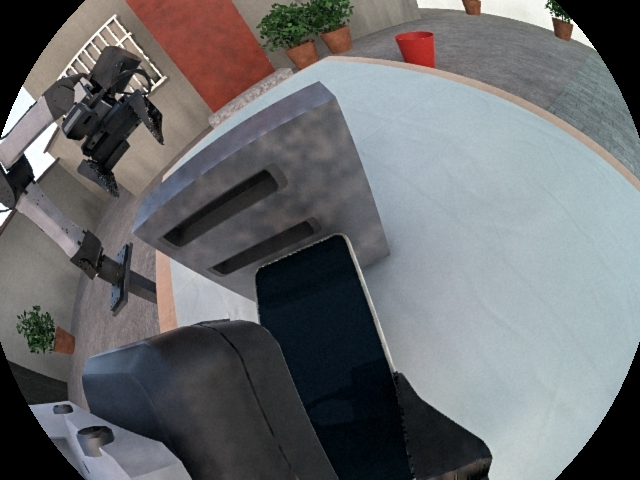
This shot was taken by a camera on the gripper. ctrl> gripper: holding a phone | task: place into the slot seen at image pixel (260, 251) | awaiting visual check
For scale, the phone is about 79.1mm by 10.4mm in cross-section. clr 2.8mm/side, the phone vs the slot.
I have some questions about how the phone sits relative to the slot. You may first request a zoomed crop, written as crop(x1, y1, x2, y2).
crop(110, 90, 500, 480)
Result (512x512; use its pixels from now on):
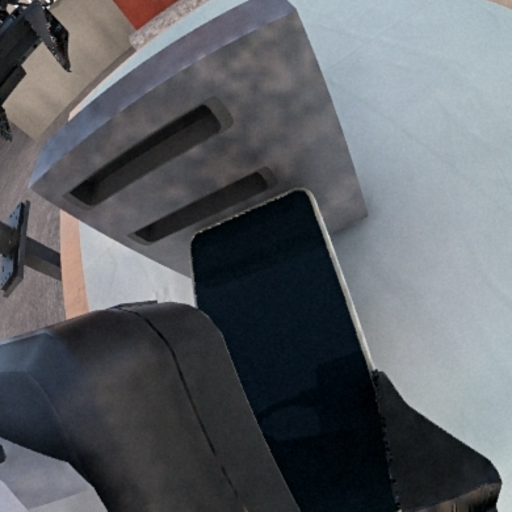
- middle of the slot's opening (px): [196, 211]
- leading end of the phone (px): [246, 213]
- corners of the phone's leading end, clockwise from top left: [191, 232], [300, 184], [305, 193], [200, 238]
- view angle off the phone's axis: 56°
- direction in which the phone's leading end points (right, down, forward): [-0.22, -0.78, 0.59]
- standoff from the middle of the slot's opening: 1.4 mm
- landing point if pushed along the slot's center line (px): [246, 211]

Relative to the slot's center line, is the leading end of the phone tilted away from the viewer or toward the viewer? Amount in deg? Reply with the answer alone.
0°

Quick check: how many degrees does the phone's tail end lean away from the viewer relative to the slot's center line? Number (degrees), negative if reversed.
0

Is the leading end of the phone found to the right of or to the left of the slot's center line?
right

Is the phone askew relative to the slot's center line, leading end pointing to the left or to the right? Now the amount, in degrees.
0°

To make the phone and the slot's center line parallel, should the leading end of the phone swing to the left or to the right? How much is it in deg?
0°

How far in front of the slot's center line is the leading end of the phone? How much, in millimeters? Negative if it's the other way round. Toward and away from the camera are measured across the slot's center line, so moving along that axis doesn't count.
-7.4

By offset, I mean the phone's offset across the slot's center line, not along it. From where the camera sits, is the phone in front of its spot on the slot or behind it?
behind
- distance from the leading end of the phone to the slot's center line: 28.7 mm
